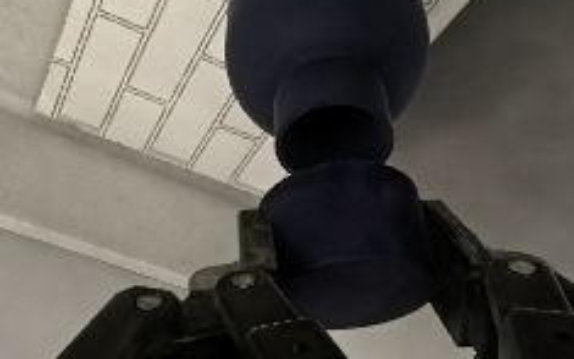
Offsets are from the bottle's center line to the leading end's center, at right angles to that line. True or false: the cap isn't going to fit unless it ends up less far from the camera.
False
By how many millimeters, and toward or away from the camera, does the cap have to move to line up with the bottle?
8.2 mm away from the camera.
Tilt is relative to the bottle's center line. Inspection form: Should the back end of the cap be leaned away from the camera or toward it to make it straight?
The back end should be leaned 10° toward the camera.
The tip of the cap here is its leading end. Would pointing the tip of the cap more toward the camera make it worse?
Yes
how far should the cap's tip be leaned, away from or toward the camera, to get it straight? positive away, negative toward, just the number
+10°
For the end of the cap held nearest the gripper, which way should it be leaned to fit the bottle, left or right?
left
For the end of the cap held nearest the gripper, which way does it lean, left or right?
right
